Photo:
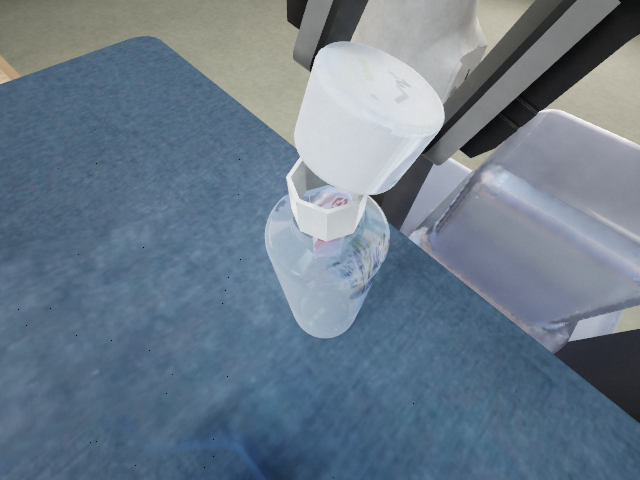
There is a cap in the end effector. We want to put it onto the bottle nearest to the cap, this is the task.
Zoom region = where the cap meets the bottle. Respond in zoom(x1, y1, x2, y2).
zoom(260, 60, 480, 280)
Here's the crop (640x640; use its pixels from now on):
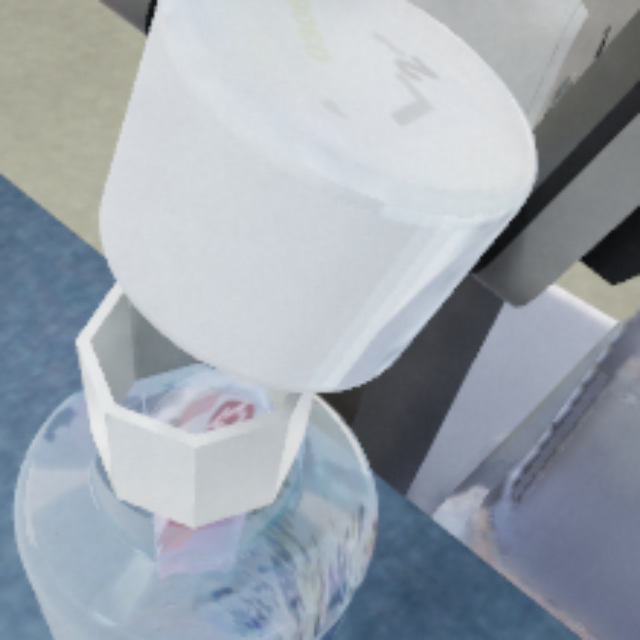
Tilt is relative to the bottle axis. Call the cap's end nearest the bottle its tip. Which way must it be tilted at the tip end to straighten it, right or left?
right
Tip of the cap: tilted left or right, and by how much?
Left by 18°
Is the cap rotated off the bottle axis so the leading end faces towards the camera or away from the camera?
towards
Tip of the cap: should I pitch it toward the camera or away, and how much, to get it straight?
Away, 4°
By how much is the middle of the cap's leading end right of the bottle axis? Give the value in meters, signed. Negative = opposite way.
0.0054
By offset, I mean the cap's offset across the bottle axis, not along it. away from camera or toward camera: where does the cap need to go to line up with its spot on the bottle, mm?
toward camera, 1.2 mm
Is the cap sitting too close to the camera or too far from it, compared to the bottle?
Too far
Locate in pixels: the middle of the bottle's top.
[198, 342]
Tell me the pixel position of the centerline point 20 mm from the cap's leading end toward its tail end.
[356, 79]
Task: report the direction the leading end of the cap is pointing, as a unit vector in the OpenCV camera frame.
[-0.32, 0.49, 0.81]
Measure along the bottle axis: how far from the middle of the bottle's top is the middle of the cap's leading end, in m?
0.0098 m
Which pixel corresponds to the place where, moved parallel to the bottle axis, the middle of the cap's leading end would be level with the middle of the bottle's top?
[247, 338]
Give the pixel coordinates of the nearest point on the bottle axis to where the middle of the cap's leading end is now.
[201, 275]
